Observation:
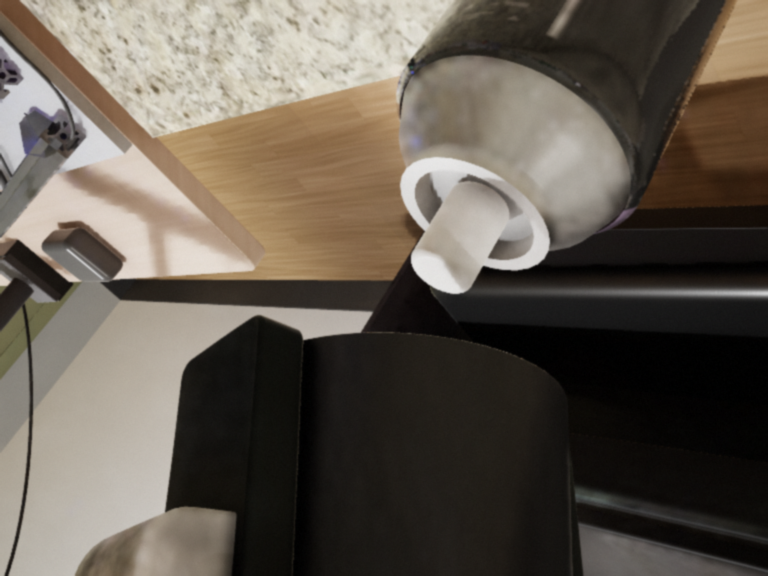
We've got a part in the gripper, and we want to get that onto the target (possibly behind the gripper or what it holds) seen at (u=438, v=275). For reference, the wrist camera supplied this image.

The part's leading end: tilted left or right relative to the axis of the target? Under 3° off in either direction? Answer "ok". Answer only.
left
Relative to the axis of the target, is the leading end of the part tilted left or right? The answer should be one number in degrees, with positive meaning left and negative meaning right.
24
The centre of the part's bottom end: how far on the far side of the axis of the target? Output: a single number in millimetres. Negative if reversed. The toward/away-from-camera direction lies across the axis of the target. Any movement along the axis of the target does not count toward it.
-3
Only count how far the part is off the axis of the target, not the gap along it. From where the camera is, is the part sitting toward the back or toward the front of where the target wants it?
front
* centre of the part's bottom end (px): (403, 401)
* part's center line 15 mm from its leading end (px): (397, 494)
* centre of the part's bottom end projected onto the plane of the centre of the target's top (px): (470, 284)
